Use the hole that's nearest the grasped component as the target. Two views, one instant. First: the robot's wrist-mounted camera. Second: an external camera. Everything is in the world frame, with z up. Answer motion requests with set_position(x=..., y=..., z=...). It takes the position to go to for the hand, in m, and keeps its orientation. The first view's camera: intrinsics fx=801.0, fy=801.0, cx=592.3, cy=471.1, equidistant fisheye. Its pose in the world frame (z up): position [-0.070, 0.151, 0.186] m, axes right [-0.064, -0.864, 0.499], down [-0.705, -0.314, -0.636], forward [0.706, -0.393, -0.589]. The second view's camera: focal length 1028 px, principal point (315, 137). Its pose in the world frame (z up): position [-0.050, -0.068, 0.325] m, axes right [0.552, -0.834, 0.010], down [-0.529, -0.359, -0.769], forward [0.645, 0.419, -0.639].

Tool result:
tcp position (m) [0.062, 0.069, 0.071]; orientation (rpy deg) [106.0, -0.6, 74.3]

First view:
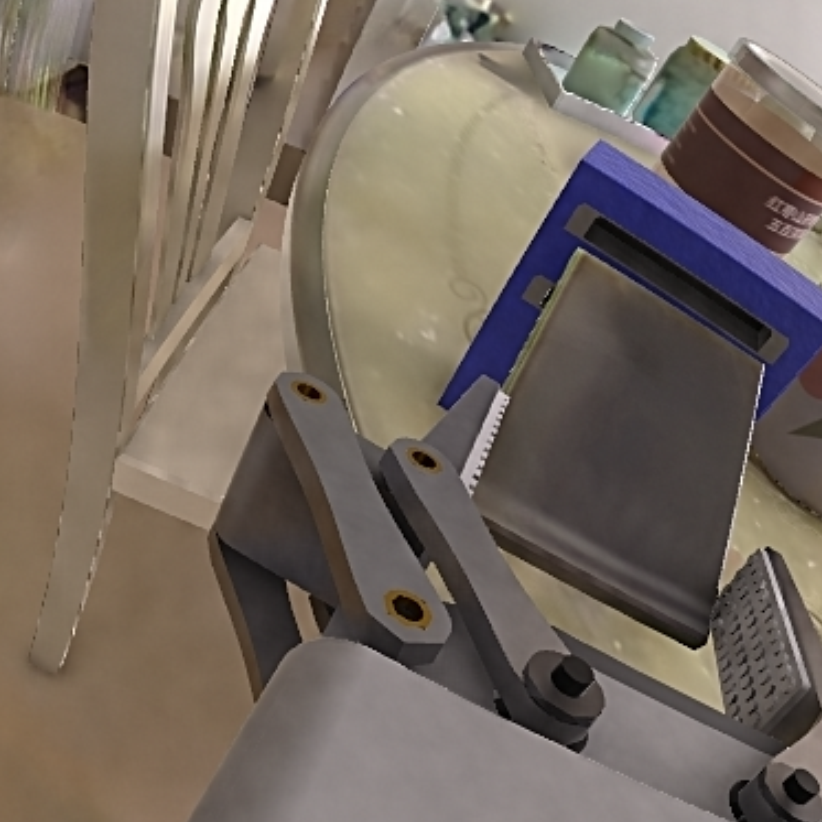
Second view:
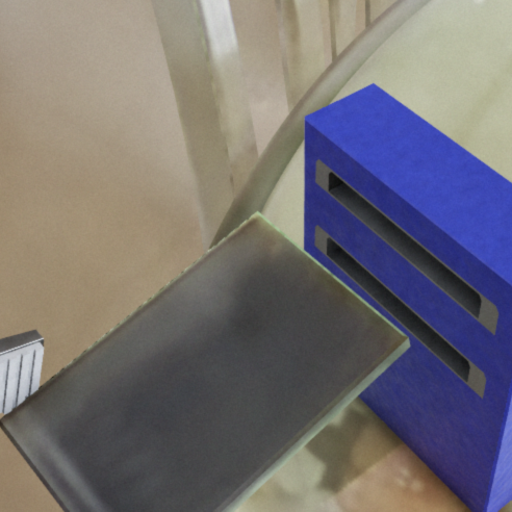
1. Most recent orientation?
[106.0, -0.6, 74.3]
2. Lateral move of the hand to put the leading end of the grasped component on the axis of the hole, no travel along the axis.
set_position(x=0.062, y=0.068, z=0.069)
